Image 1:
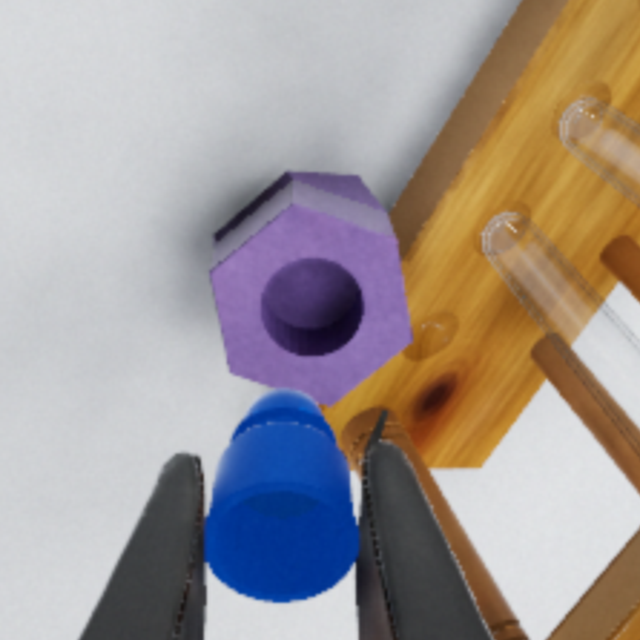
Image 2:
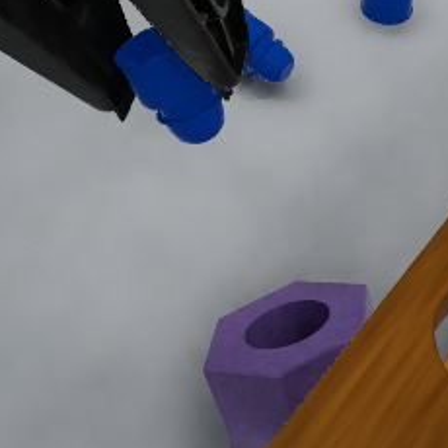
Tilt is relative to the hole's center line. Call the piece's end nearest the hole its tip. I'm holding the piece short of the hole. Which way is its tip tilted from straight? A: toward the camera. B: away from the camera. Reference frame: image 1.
A
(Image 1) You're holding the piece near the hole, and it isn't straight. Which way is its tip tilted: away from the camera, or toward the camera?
toward
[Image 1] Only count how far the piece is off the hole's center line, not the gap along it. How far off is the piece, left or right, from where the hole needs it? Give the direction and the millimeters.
4.4 mm left
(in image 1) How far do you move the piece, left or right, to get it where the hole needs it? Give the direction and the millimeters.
4.4 mm right
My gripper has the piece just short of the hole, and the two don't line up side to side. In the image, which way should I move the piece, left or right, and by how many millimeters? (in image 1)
Right, 4.4 mm
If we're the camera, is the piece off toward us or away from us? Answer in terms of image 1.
toward us
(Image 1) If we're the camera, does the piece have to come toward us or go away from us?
away from us
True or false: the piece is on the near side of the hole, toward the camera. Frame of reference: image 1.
True
